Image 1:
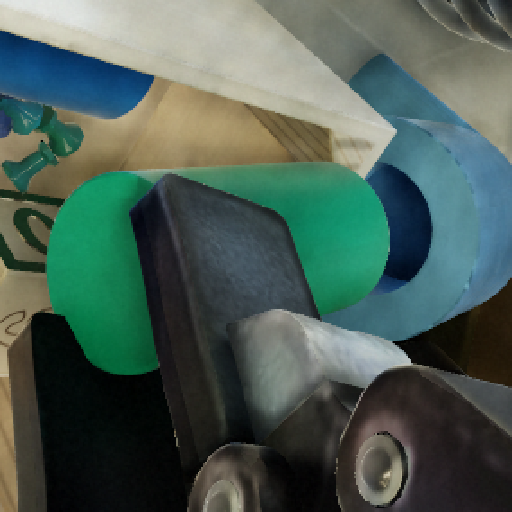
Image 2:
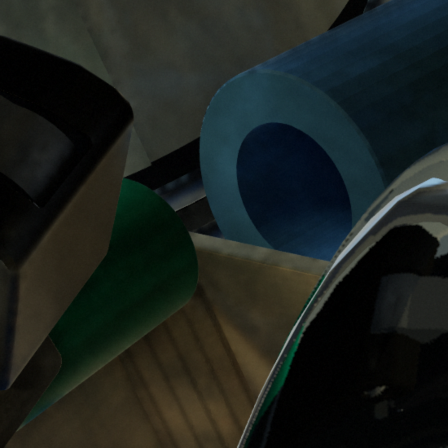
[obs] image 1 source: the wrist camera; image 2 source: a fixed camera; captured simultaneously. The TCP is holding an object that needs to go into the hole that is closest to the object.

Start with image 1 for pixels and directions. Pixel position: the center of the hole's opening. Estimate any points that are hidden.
[367, 227]
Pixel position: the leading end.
[324, 235]
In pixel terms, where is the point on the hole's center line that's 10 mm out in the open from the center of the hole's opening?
[350, 230]
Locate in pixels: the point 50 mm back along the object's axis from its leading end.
[146, 267]
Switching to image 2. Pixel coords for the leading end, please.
[141, 243]
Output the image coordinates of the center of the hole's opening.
[293, 195]
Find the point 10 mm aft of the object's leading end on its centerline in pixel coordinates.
[105, 268]
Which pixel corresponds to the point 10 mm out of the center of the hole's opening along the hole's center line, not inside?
[258, 214]
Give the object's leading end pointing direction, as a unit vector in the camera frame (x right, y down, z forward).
[0.56, -0.46, 0.70]
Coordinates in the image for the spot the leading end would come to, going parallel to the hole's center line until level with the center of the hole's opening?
[274, 172]
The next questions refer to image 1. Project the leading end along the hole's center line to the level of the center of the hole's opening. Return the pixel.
[392, 224]
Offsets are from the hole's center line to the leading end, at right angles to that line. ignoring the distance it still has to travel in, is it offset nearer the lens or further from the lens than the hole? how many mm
nearer the lens, 6 mm
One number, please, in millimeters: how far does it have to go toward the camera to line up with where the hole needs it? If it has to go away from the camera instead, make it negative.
-6 mm
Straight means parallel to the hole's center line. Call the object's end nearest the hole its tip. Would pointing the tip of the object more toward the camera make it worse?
Yes
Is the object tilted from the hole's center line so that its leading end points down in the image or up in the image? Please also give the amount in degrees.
Up, 1°
